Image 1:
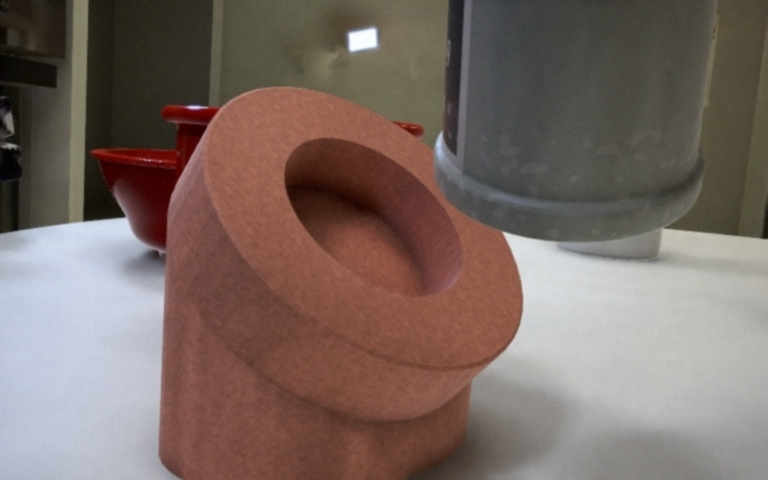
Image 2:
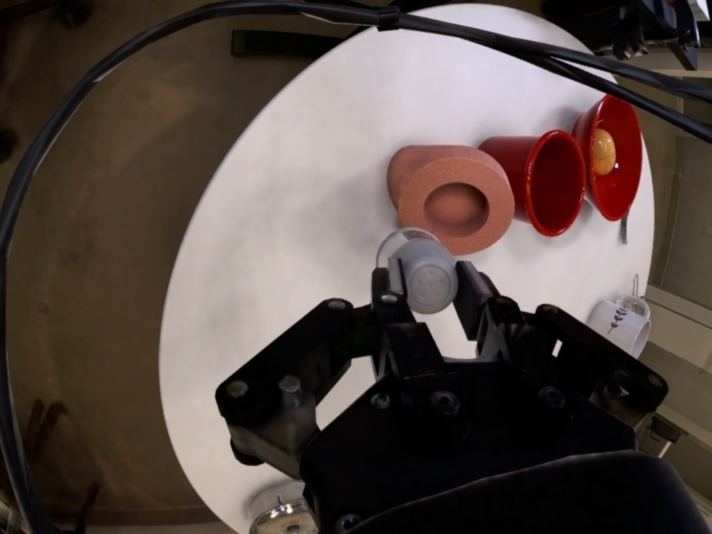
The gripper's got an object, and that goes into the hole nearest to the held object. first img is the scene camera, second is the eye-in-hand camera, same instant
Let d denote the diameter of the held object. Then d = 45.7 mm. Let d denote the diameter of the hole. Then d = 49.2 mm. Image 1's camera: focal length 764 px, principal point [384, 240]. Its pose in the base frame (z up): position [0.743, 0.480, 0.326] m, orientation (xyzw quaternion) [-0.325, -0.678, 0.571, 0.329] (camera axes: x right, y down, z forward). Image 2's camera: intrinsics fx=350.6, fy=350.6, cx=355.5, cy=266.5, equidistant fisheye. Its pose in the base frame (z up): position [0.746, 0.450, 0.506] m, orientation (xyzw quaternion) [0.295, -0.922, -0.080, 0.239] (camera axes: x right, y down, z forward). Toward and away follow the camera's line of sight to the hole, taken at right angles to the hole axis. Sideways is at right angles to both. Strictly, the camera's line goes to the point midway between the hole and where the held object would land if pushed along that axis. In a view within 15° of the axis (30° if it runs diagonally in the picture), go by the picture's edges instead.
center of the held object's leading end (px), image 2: [410, 262]
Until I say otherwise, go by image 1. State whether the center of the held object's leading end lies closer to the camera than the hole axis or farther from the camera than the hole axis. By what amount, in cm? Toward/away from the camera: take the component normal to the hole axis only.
2.22 cm closer
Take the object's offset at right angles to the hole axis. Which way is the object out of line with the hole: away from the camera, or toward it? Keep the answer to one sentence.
It is out of line toward the camera.
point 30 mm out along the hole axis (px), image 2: [458, 237]
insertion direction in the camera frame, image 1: [-0.52, 0.63, 0.57]
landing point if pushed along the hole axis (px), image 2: [414, 220]
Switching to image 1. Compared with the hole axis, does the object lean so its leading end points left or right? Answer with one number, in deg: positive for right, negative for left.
35
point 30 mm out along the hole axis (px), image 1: [450, 120]
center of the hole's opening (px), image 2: [456, 211]
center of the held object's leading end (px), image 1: [562, 175]
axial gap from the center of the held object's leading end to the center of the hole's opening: 4.63 cm
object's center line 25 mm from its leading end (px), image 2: [415, 268]
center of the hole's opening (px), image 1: [377, 212]
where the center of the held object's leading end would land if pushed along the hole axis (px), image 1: [419, 324]
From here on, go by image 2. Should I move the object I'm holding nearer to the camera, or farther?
I should move it nearer.
